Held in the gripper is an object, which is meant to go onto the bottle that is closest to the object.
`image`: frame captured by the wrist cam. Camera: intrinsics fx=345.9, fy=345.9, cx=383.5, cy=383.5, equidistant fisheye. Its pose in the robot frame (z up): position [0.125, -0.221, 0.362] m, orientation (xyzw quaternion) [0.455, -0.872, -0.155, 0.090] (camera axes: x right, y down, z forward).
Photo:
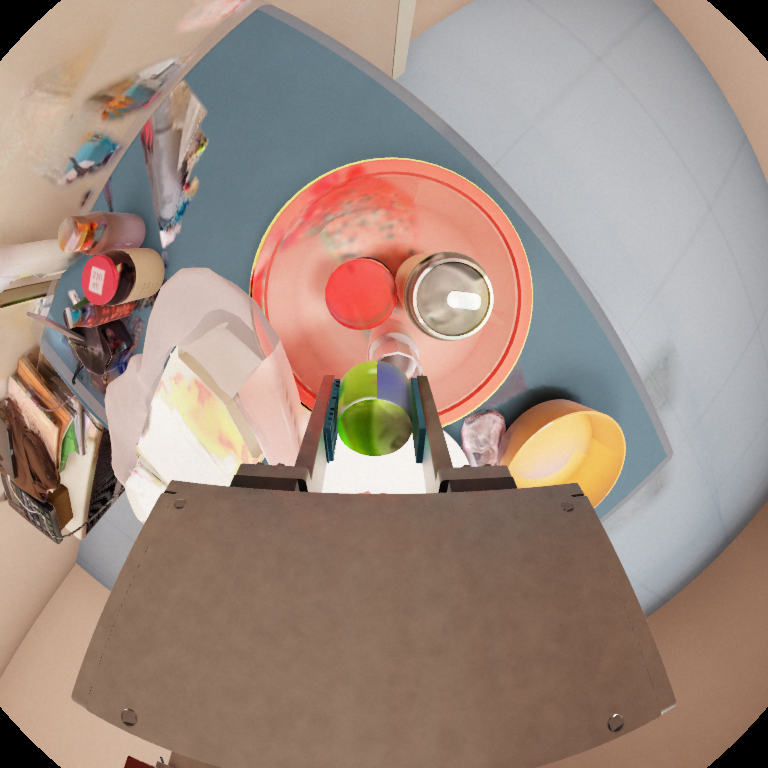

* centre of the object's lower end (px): [375, 391]
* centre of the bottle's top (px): [396, 378]
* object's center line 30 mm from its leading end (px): [374, 425]
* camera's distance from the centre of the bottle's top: 21.5 cm
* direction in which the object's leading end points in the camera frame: [-0.01, -0.53, 0.85]
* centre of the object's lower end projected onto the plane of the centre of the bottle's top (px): [375, 378]
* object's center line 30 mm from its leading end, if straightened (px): [374, 414]
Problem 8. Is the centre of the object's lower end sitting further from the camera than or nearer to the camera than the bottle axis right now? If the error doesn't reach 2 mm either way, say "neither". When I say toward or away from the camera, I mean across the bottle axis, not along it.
neither
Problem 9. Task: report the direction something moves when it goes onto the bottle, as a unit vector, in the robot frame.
[0.00, 0.00, -1.00]
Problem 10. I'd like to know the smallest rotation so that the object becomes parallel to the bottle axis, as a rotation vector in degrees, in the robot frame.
[7, 10, 0]
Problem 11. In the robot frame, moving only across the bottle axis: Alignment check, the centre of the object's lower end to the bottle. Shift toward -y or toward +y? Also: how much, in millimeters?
-y, 10.4 mm
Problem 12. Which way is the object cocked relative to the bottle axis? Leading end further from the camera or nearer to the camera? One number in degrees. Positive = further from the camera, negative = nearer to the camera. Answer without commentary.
-12
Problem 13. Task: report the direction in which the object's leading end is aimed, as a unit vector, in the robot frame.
[0.17, -0.12, -0.98]
